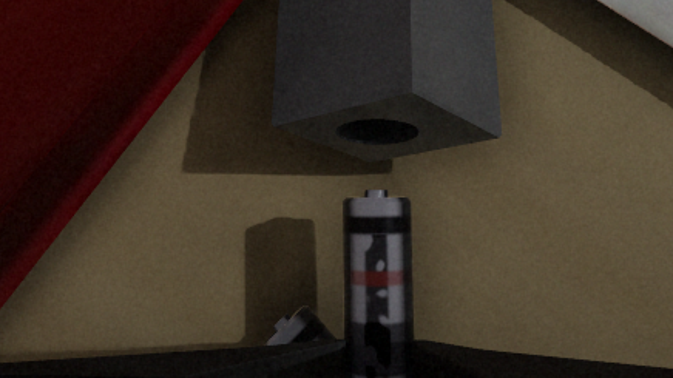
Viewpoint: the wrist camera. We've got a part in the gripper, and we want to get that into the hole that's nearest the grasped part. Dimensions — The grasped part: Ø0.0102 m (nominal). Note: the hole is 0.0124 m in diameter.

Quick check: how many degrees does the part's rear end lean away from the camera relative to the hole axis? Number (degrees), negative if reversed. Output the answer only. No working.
+15.2
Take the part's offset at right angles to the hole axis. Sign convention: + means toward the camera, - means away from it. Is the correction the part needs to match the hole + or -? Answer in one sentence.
The correction is +.
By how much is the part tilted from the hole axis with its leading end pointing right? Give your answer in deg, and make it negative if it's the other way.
-1.0
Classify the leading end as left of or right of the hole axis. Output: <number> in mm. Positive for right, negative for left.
-0.1
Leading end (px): x=376, y=190
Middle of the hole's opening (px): x=377, y=132
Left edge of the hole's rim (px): x=334, y=132
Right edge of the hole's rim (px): x=419, y=132
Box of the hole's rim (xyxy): [335, 119, 418, 144]
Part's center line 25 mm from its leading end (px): x=379, y=367
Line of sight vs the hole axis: 72.4 degrees
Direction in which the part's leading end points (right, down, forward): [-0.01, -0.99, 0.16]
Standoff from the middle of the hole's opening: 7.9 mm
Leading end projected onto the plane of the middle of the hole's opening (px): x=376, y=139
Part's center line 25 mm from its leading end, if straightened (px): x=376, y=373
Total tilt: 15.3 degrees
